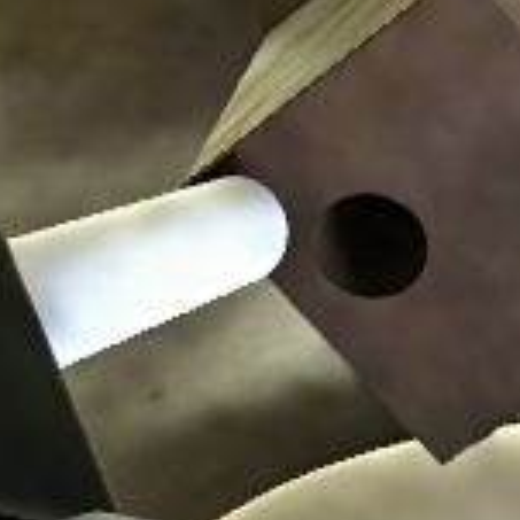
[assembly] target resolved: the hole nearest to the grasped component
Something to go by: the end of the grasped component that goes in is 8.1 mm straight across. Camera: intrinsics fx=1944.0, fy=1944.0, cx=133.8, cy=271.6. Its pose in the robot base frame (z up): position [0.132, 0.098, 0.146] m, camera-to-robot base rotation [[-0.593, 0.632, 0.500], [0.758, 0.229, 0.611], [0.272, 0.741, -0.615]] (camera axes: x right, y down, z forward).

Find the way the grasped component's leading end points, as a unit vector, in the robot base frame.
[0.14, 0.81, -0.56]

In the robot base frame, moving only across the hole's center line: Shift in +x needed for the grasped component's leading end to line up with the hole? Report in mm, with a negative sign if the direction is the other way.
-4

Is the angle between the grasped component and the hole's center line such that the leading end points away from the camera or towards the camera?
Away

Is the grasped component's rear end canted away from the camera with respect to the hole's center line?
No

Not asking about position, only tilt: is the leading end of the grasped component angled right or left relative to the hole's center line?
Right

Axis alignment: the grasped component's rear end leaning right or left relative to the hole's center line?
Left

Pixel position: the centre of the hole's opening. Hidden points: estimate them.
[369, 246]

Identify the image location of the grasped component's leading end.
[242, 227]

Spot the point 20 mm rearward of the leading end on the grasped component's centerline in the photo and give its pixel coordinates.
[143, 264]

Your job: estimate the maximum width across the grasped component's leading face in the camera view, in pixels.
106

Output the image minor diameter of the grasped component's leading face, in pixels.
99

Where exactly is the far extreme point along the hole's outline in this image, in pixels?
[349, 293]

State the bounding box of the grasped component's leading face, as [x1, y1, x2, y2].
[192, 174, 293, 280]

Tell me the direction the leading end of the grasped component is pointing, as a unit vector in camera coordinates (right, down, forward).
[0.38, -0.14, 0.91]

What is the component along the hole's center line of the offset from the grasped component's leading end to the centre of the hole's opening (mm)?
4

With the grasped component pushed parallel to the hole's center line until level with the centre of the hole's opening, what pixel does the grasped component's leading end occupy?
[252, 207]

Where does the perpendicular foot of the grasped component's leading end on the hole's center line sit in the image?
[362, 268]
